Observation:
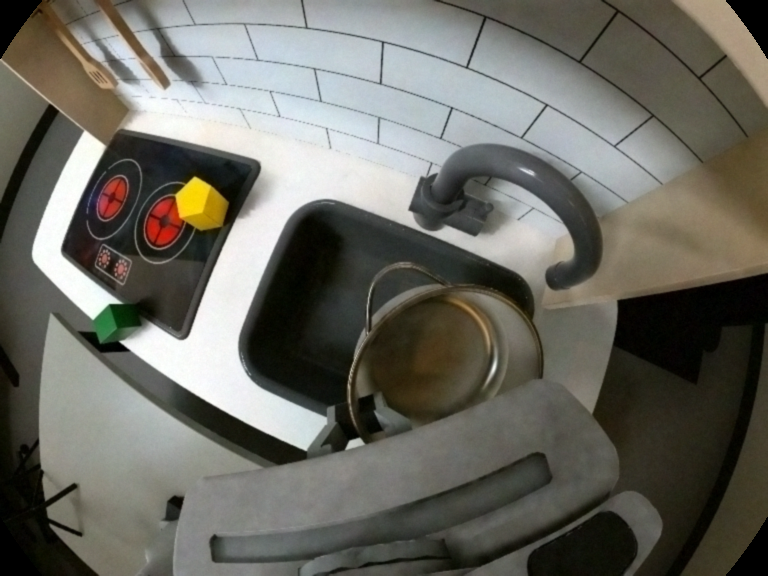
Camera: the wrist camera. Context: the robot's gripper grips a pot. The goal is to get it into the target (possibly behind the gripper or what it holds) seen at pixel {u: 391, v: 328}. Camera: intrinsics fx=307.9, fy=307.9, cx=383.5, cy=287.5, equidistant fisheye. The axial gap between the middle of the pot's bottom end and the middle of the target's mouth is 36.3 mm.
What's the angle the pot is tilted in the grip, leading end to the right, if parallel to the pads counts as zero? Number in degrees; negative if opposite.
-2

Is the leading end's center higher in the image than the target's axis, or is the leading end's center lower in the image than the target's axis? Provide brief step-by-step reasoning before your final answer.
Leading end at [431, 359], target at [391, 328]
Gap along the axis ≈ 36.3 mm
Pushed straight in, it lands at [422, 355]
Its miss has a component of 27.1 px toward the bottom of the picture
Scale that way ≈ 1.19 px/mm
Offset = 27.1 / 1.19 = 22.8 mm
Final answer: lower

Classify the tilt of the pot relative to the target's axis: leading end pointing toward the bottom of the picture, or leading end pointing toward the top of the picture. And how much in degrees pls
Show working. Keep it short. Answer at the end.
Leading end at [431, 359]
50 mm back along its center line: [454, 388]
If it were straight, that would be at [447, 368]
The difference has a component of 21.4 px toward the bottom of the picture
At about 1.71 px/mm, that's 21.4 / 1.71 = 12.5 mm
Its back end leans asin(12.5 / 50) = 14° that way, so its leading end points toward the top of the picture
Final answer: 14° up
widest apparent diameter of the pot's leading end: 132 px
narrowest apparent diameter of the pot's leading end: 118 px
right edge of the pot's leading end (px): [490, 355]
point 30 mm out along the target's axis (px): [393, 328]
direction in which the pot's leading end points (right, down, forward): [-0.13, -0.12, 0.98]
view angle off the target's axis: 3°
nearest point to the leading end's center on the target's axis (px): [394, 328]
